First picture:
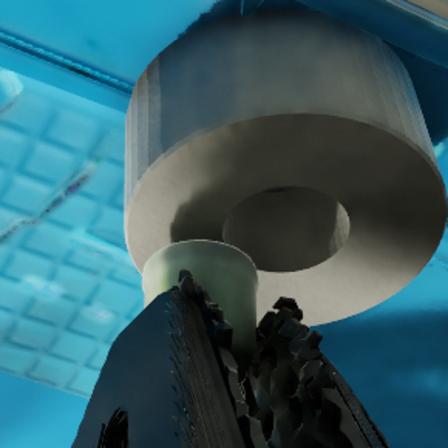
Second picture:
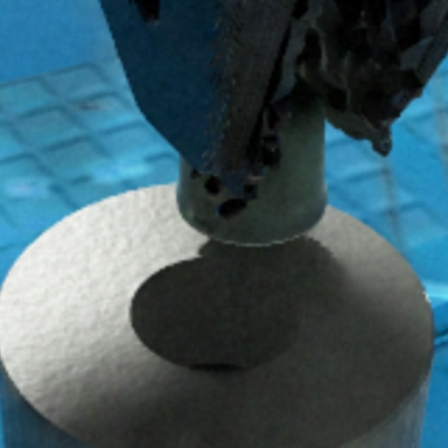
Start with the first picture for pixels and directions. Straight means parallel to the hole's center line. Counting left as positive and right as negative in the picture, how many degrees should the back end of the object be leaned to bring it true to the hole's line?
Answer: -3°
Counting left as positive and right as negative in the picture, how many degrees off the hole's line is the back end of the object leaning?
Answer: 3°
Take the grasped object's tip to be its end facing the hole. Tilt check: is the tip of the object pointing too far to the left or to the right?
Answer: right
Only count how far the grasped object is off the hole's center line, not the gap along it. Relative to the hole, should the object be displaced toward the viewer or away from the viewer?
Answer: Toward the viewer
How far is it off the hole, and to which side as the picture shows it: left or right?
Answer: 11.5 mm to the left
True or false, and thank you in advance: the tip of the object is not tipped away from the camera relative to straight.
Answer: True
